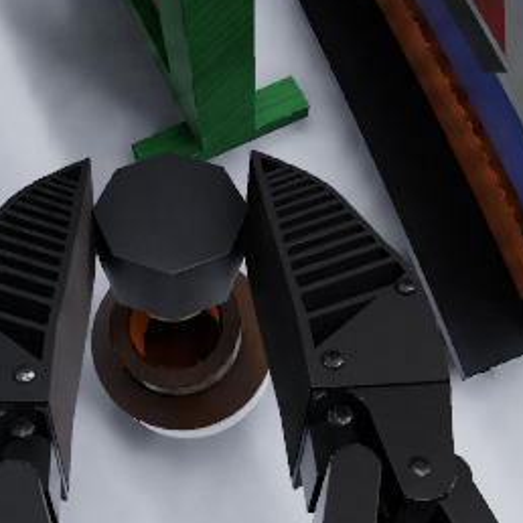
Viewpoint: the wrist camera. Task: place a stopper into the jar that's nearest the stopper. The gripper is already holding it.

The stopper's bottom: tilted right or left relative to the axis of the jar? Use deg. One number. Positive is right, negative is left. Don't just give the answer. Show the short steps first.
Bottom at (172, 286)
20 mm back along its center line: (170, 235)
If it were straight, that would be at (162, 260)
The difference has a component of 7.0 px right
At about 4.71 px/mm, that's 7.0 / 4.71 = 1.5 mm
Its upper end leans asin(1.5 / 20) = 4° that way, so its bottom points left
Answer: -4
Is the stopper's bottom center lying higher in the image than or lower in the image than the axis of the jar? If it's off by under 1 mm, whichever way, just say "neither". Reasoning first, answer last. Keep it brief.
Bottom at (172, 286), jar at (174, 322)
Gap along the axis ≈ 19.8 mm
Pushed straight in, it lands at (180, 307)
Its miss has a component of 15.3 px up in the image
Scale that way ≈ 3.77 px/mm
Offset = 15.3 / 3.77 = 4.1 mm
Answer: Higher
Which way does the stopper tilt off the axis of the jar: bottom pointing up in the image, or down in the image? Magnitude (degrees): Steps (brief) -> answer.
Bottom at (172, 286)
20 mm back along its center line: (170, 235)
If it were straight, that would be at (162, 260)
The difference has a component of 26.6 px up in the image
At about 4.5 px/mm, that's 26.6 / 4.5 = 5.9 mm
Its upper end leans asin(5.9 / 20) = 17° that way, so its bottom points down in the image
Answer: Down, 17 degrees
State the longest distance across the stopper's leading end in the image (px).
86 px
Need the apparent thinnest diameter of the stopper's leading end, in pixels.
72 px
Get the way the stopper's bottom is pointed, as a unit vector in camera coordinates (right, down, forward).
[-0.06, 0.60, 0.80]
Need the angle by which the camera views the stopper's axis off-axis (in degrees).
33 degrees
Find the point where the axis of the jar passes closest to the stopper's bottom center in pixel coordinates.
(165, 303)
